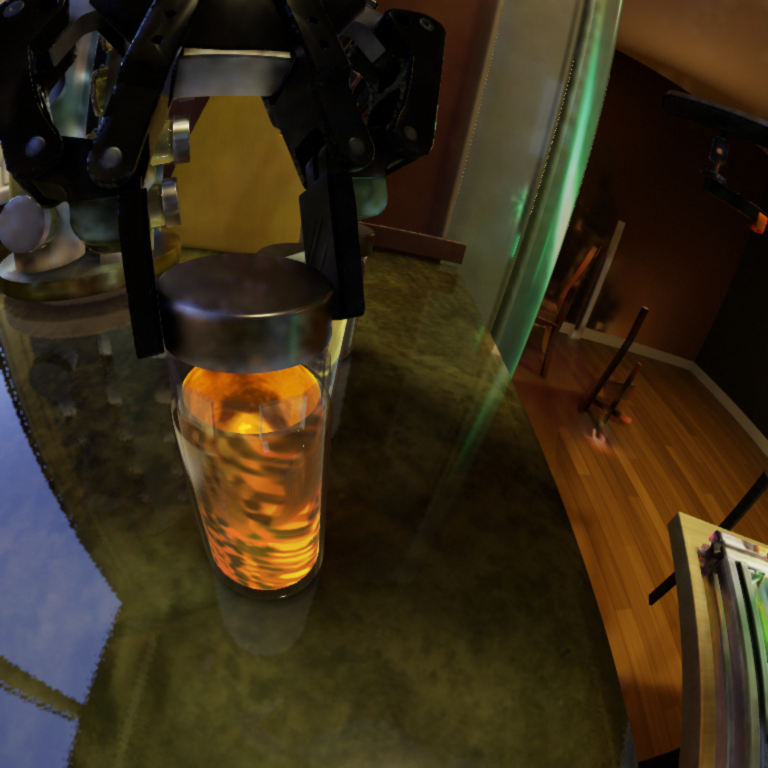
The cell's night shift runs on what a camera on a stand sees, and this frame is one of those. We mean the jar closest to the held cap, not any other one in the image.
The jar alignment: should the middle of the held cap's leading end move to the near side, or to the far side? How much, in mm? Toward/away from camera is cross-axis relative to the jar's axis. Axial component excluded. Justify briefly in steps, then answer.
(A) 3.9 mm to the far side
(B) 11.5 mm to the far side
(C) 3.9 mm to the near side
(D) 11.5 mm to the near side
Lower end at (245, 325), jar at (250, 355)
Gap along the axis ≈ 2.2 mm
Pushed straight on, it lands at (245, 332)
Its miss has a component of 22.6 px to the far side
Scale that way ≈ 1.97 px/mm
Offset = 22.6 / 1.97 = 11.5 mm
Answer: D
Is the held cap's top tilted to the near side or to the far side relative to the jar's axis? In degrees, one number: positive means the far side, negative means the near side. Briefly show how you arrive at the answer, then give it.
If it were straight, the held cap would be seen about 63° from end-on
It's seen about 64° from end-on
Its top leans 64 - 63 = 1° to the far side, so its lower end points to the near side
Answer: 1
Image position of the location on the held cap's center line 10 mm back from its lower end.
(246, 289)
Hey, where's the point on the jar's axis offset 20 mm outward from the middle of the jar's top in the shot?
(254, 275)
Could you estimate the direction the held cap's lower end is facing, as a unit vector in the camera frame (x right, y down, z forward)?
[-0.18, 0.82, 0.54]
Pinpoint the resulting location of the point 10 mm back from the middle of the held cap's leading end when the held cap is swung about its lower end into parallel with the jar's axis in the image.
(247, 289)
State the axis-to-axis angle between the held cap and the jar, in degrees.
1
